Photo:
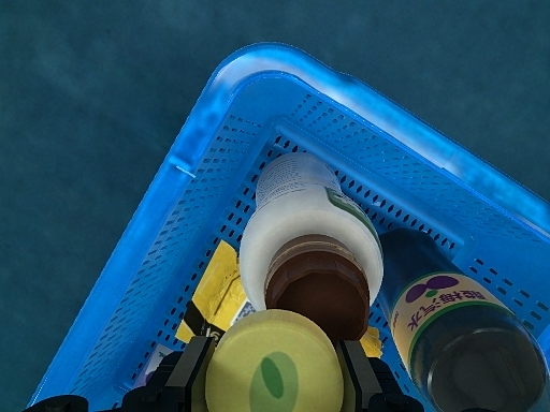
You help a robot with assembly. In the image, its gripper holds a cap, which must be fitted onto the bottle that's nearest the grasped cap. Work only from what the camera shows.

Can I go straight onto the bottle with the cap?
Not yet. Swing the cap's back end 11° farther from the camera, pivoting on its leading end. Shift the cap 16.2 mm right and 10.0 mm closer to the camera. Then push it straight on.
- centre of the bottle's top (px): (320, 315)
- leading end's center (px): (275, 370)
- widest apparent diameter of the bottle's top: 99 px
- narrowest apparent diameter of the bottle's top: 90 px
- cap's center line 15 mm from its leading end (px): (273, 390)
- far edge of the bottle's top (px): (323, 360)
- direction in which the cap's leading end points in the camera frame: [0.03, -0.03, 1.00]
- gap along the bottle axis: 16.0 mm
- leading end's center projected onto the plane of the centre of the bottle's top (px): (275, 344)
